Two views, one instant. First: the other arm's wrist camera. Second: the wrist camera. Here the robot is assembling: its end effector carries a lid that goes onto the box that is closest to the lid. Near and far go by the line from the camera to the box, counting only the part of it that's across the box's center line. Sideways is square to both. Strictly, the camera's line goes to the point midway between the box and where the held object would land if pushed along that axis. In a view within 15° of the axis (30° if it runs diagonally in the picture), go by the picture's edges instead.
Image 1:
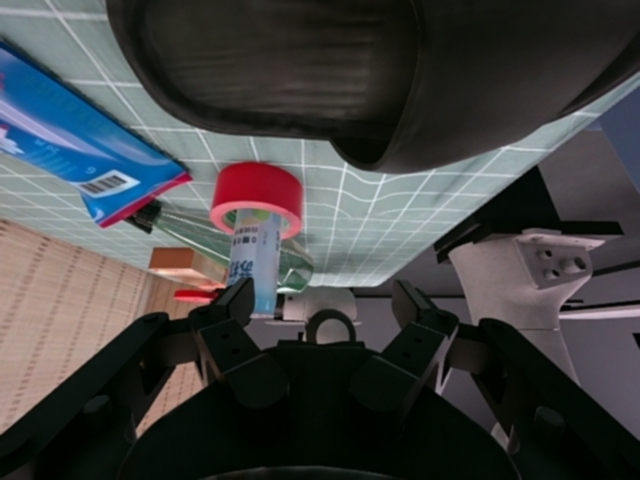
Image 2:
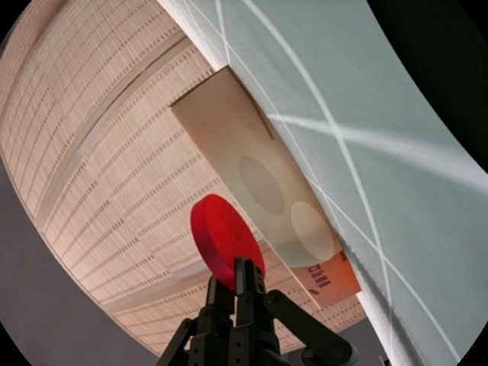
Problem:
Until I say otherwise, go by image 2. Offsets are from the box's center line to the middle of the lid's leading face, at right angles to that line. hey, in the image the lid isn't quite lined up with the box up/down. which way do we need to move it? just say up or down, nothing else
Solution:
up
